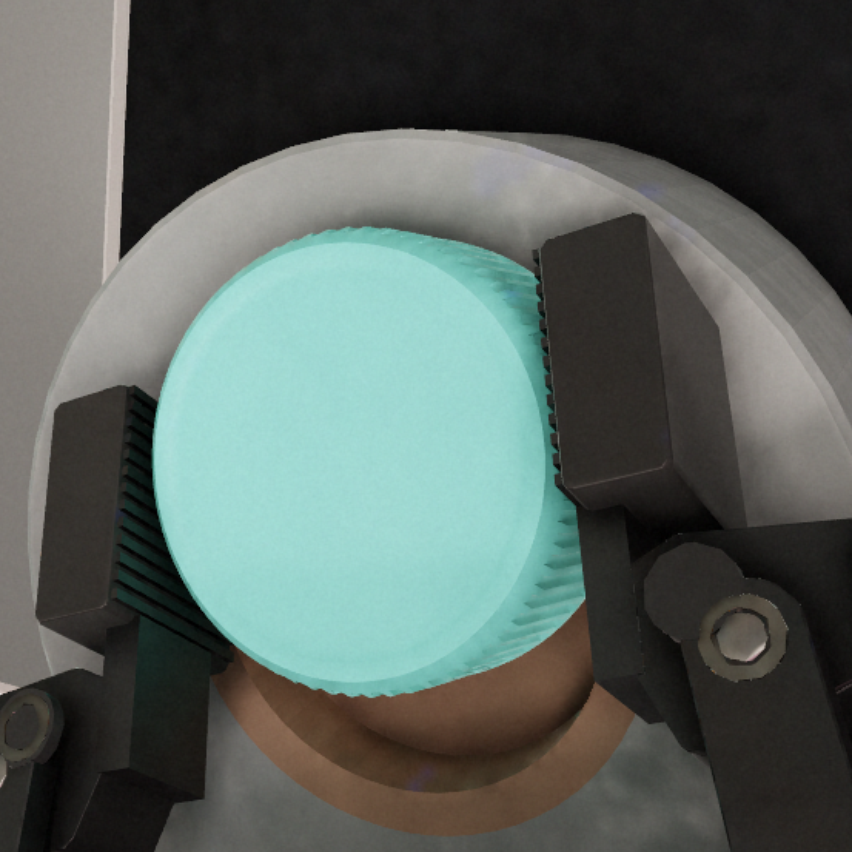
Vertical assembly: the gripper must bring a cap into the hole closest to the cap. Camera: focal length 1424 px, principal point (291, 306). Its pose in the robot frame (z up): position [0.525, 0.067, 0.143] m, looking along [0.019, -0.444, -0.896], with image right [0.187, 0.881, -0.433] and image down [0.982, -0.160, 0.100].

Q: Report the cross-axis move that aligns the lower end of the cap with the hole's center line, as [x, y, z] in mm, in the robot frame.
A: [12.2, -6.1, 0.0]
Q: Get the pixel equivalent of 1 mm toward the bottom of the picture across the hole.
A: 11.5
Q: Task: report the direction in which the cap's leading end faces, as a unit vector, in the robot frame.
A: [0.18, 0.02, -0.98]
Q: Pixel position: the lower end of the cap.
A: (415, 455)
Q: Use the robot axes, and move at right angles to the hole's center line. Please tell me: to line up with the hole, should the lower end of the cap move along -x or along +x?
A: +x
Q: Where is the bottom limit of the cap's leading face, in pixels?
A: (397, 674)
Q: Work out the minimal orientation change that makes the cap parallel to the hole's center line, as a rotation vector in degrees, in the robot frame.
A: [-1, 10, 0]
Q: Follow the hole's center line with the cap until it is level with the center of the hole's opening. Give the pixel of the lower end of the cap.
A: (440, 441)
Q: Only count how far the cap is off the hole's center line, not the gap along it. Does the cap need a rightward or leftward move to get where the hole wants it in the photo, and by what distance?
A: Leftward, 3.4 mm
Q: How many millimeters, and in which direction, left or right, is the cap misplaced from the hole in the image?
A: 3.4 mm, right
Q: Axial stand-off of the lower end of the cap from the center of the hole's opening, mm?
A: 5.9 mm
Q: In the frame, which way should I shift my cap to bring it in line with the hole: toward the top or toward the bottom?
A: bottom
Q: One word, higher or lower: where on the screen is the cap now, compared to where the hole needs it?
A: higher
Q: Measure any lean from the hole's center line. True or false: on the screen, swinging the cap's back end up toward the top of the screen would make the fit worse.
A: True
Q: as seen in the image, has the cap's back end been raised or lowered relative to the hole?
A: it's been raised.
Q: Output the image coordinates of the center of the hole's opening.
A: (400, 591)
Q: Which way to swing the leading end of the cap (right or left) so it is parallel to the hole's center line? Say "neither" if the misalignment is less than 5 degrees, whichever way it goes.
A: neither
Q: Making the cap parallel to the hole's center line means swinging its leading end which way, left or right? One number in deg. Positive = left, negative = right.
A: 3.5
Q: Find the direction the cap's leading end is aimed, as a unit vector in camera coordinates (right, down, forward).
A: [0.48, 0.07, 0.87]
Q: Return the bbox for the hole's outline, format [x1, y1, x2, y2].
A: [219, 389, 605, 793]
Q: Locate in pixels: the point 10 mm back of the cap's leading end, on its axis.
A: (359, 458)
